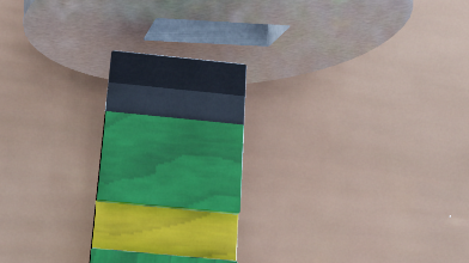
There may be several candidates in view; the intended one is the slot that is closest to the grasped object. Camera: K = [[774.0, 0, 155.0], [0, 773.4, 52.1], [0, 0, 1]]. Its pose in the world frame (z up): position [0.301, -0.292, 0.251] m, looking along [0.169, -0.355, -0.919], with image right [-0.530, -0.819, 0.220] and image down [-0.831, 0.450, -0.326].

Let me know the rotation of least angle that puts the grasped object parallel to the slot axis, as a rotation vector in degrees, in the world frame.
[1, 1, 6]
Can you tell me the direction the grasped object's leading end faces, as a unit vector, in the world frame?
[0.79, -0.61, 0.02]
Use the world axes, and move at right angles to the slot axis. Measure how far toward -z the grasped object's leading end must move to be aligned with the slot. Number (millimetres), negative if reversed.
-2.0
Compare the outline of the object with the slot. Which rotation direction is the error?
Counterclockwise
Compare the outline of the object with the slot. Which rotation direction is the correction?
Clockwise
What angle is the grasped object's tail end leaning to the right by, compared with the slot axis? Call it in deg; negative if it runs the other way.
-6
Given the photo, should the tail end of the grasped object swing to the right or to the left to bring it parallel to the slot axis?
Right
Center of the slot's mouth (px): (215, 33)
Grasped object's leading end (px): (176, 65)
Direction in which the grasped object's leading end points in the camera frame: [0.08, -0.94, 0.33]
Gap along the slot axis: 7.1 mm
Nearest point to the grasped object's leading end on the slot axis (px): (217, 64)
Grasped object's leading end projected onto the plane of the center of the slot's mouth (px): (175, 34)
